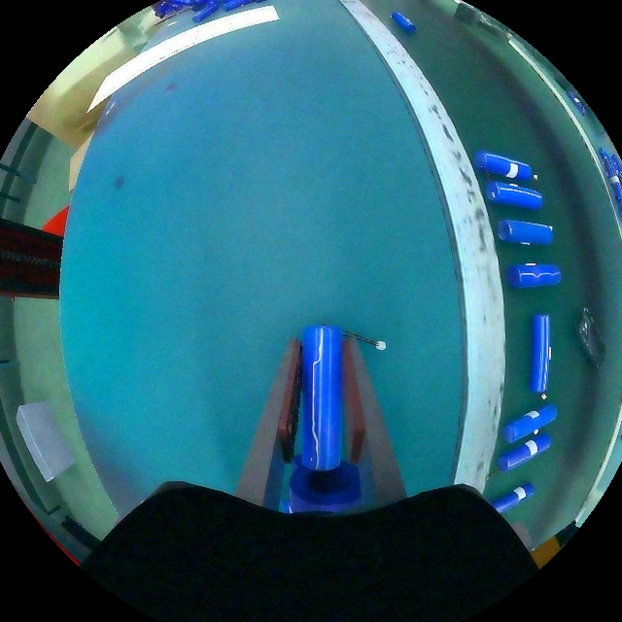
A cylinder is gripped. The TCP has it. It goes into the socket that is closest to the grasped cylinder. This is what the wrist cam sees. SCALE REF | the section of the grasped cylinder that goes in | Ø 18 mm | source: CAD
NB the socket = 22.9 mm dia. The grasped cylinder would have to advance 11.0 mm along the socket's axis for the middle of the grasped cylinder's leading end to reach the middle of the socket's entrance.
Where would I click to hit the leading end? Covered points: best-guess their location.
(321, 463)
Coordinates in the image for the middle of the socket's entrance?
(328, 479)
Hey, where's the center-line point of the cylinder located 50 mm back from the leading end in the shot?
(322, 364)
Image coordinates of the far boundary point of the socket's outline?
(328, 467)
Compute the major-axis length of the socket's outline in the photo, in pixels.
46 px
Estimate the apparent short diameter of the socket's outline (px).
27 px
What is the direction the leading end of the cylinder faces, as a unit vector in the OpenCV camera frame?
[-0.01, 0.99, -0.16]
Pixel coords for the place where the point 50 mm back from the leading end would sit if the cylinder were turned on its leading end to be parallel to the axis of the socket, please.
(320, 366)
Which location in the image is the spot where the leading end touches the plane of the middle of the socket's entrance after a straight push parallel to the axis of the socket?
(321, 479)
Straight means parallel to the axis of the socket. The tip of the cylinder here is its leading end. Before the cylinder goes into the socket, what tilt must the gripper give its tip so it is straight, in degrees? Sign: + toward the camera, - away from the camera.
-8°
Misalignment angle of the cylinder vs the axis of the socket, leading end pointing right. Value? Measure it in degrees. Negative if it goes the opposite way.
-1
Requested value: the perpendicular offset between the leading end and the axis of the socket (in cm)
0.4 cm
